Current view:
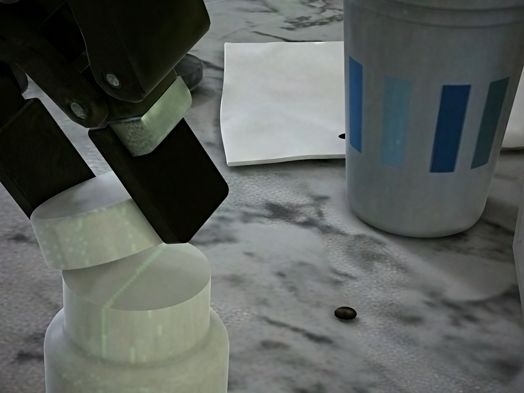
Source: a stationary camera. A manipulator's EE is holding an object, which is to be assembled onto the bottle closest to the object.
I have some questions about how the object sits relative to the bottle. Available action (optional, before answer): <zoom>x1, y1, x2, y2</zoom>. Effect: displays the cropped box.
<zoom>20, 130, 280, 390</zoom>
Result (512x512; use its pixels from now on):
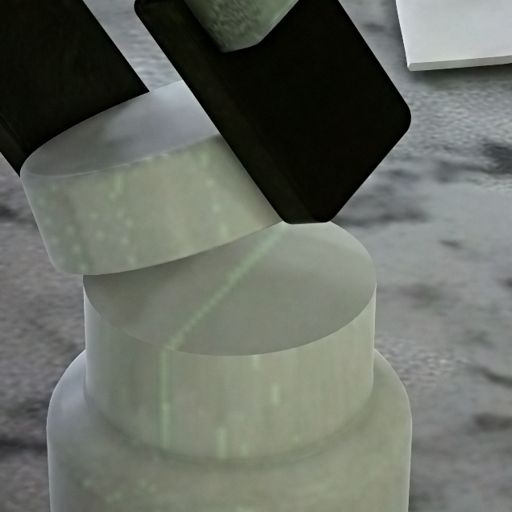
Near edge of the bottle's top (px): (231, 356)
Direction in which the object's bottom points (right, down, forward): [0.31, 0.92, 0.23]
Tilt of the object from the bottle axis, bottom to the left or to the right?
Right
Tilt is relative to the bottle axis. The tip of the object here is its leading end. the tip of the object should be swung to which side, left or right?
left
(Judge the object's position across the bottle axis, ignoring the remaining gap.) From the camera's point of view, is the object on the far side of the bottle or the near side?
The near side
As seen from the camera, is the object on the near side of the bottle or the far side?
near
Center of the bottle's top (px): (230, 273)
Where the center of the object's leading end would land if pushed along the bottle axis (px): (217, 287)
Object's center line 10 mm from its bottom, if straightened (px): (217, 138)
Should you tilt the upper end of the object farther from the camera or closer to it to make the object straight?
closer
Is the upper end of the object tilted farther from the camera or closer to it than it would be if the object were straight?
farther
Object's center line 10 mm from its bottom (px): (192, 134)
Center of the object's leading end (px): (217, 203)
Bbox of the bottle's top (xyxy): [83, 199, 376, 355]
